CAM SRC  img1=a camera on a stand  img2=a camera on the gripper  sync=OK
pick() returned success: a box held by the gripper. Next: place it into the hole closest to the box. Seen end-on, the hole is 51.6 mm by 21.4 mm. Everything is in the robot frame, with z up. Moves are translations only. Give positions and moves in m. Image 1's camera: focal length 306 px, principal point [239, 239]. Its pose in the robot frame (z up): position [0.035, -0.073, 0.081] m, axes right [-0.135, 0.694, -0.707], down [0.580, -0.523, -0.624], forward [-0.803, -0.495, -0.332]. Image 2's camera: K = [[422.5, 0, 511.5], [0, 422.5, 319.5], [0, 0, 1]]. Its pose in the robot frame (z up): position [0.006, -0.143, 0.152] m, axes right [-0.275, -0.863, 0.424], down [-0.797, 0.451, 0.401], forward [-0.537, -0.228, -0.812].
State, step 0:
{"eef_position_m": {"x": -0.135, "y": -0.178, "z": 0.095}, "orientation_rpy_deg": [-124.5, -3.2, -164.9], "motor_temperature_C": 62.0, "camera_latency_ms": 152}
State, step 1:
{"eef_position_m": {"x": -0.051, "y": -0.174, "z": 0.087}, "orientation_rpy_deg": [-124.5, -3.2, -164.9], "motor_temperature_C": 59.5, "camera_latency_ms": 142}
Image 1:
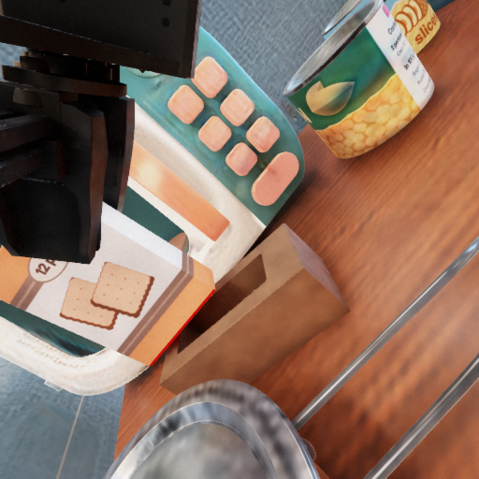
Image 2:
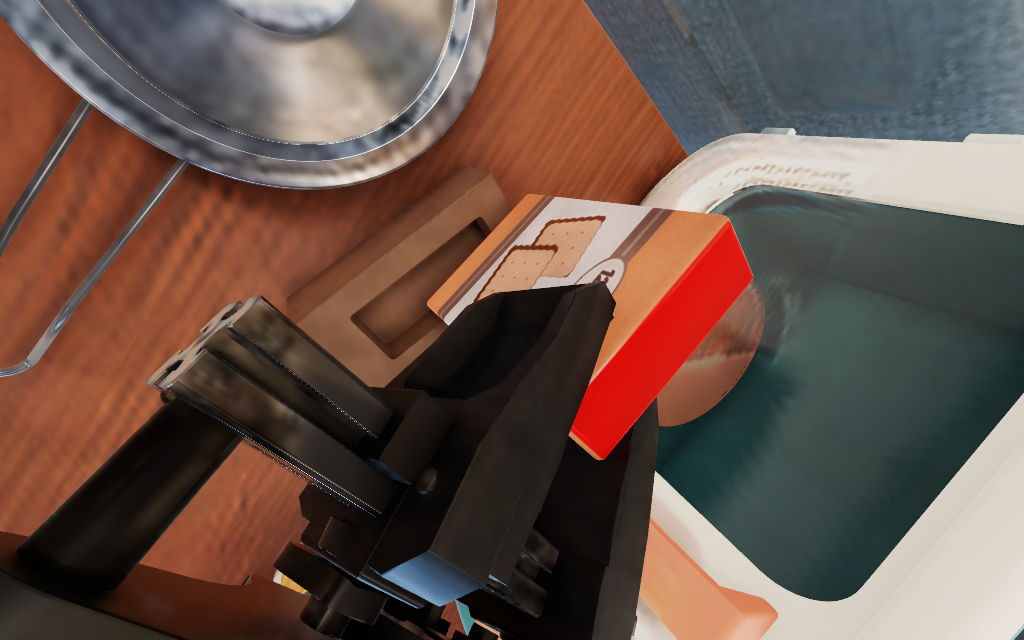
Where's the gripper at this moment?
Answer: {"x": -0.051, "y": -0.174, "z": 0.087}
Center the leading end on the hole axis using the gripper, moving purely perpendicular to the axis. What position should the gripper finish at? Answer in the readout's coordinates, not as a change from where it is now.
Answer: {"x": -0.052, "y": -0.154, "z": 0.087}
